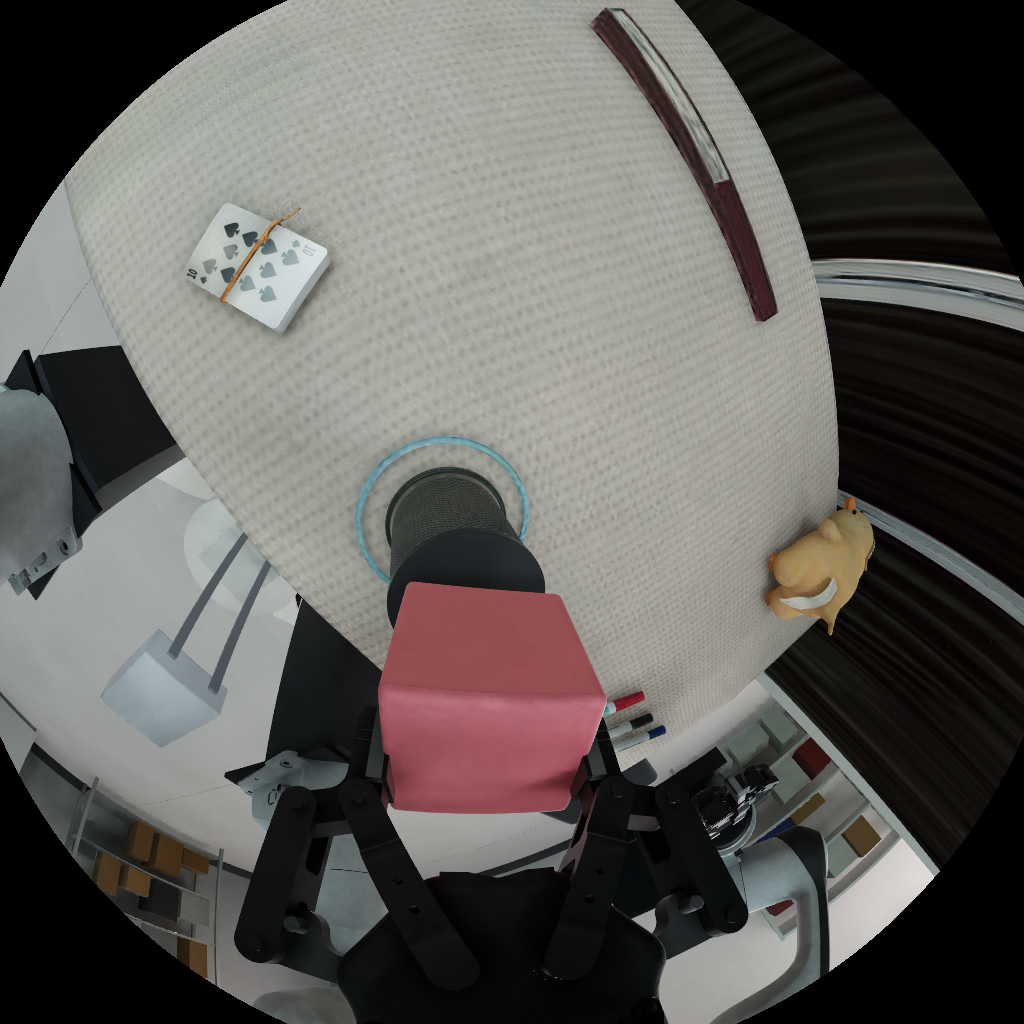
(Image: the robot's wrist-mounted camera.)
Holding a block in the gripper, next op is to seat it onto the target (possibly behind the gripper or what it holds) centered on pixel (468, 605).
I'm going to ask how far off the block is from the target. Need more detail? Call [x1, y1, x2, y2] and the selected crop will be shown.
[260, 480, 650, 870]
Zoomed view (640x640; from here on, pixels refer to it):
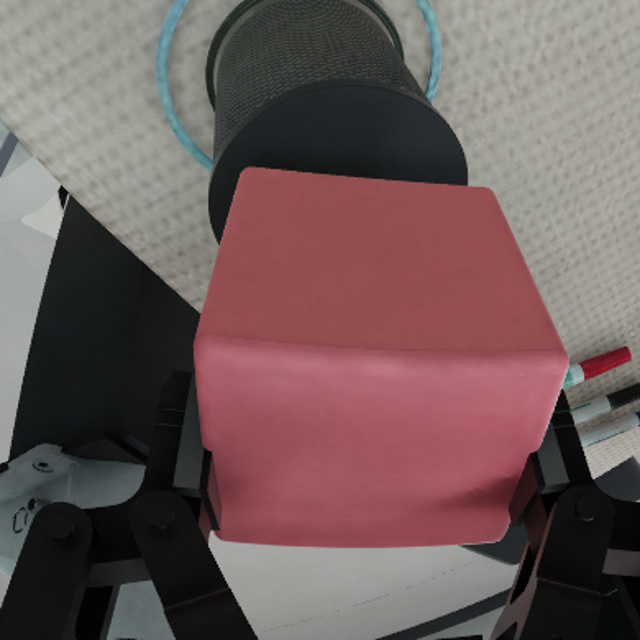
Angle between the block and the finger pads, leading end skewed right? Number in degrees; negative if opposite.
0
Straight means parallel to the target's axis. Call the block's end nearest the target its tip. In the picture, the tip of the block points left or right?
right
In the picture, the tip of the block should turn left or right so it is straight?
left
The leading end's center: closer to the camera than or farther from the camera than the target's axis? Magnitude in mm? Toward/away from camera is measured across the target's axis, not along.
farther, 5.9 mm
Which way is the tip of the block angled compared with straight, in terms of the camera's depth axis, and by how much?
Away from the camera, 8°
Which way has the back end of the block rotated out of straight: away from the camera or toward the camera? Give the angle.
Toward the camera, 8°
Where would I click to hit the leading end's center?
(361, 282)
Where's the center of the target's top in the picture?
(342, 206)
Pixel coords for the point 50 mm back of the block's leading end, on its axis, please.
(371, 415)
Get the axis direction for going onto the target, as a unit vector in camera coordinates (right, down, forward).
[-0.27, -0.40, 0.88]
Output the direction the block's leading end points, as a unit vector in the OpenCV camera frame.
[-0.11, -0.30, 0.95]
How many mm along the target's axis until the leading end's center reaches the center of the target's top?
29.1 mm
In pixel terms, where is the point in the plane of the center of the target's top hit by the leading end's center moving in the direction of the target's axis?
(343, 221)
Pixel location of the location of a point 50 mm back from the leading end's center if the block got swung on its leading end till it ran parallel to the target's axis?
(407, 425)
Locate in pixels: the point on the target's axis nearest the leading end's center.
(361, 267)
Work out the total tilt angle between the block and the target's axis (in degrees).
12°
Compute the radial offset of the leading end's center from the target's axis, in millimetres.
6.1 mm
